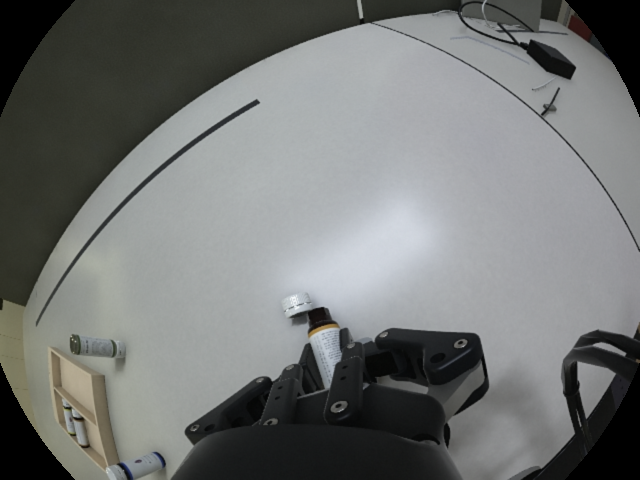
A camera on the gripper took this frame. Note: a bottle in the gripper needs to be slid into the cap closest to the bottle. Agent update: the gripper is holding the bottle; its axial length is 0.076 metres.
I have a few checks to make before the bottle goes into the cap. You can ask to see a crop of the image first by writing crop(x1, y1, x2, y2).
crop(250, 270, 360, 380)
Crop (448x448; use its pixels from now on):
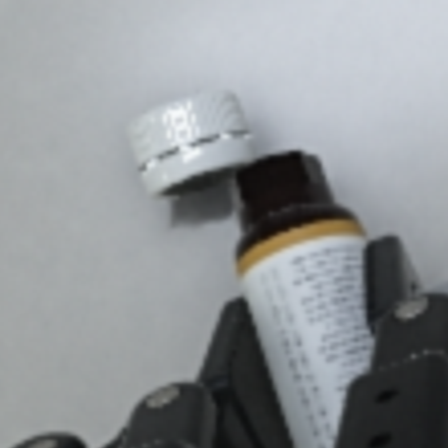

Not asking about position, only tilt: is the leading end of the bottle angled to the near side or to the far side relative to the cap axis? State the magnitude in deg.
far side, 17°
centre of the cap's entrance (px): [205, 180]
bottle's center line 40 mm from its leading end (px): [342, 370]
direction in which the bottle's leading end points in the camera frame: [-0.30, -0.69, 0.66]
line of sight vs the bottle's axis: 65°
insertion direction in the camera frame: [-0.34, -0.85, 0.41]
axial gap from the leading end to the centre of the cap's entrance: 3.6 mm
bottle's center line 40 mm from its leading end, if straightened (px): [348, 372]
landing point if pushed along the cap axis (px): [267, 156]
